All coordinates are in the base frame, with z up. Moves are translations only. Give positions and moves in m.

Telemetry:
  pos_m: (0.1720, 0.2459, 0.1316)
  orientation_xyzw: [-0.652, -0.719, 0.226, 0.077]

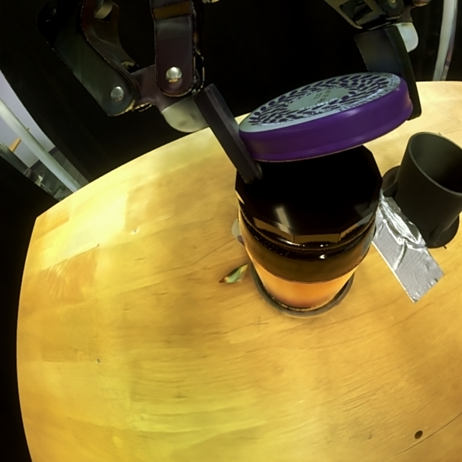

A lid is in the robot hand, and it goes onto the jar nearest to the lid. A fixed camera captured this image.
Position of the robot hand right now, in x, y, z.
(0.1720, 0.2459, 0.1316)
